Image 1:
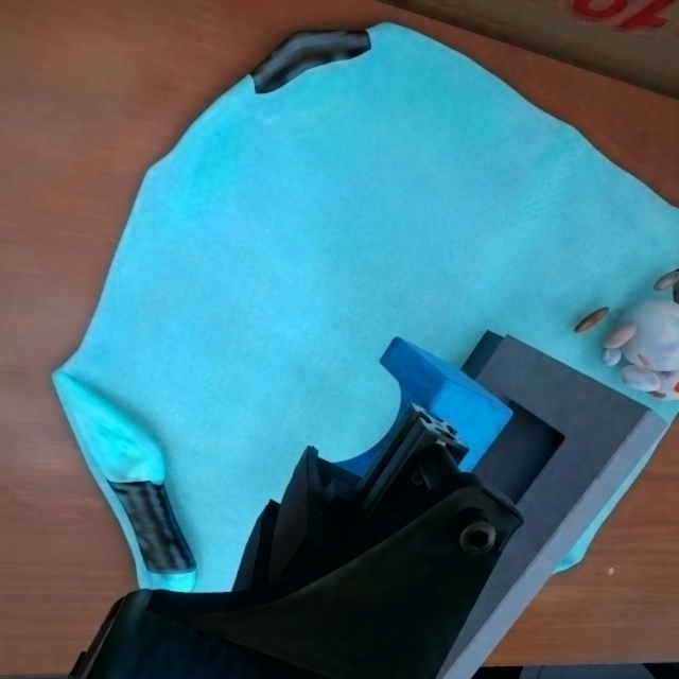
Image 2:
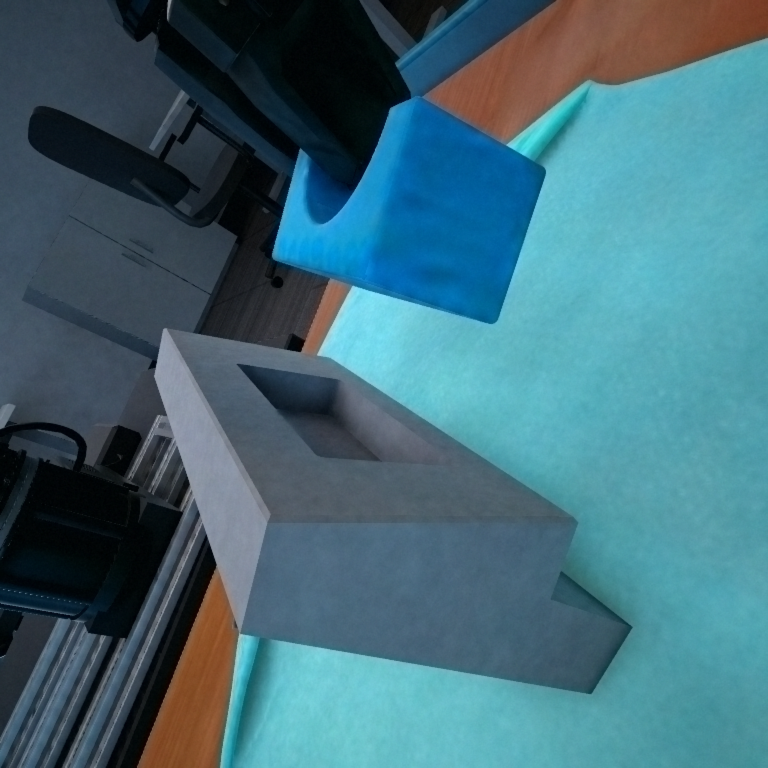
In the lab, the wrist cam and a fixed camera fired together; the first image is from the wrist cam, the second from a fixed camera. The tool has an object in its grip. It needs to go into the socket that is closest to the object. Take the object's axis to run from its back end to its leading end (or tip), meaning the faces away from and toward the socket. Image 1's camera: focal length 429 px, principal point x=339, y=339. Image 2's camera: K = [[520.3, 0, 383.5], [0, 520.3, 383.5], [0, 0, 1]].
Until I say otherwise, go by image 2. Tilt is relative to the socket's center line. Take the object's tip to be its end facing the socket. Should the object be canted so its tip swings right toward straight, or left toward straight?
Right
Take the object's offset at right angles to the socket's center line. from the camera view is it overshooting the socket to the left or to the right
to the right
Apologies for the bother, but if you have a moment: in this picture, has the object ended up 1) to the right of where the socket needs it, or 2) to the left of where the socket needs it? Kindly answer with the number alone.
1
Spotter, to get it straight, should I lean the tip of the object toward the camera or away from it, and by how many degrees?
Away from the camera, 2°
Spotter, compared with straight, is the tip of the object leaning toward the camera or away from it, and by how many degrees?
Toward the camera, 2°
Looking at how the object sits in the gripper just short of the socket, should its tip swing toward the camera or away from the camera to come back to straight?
Its tip should swing 2° away from the camera.
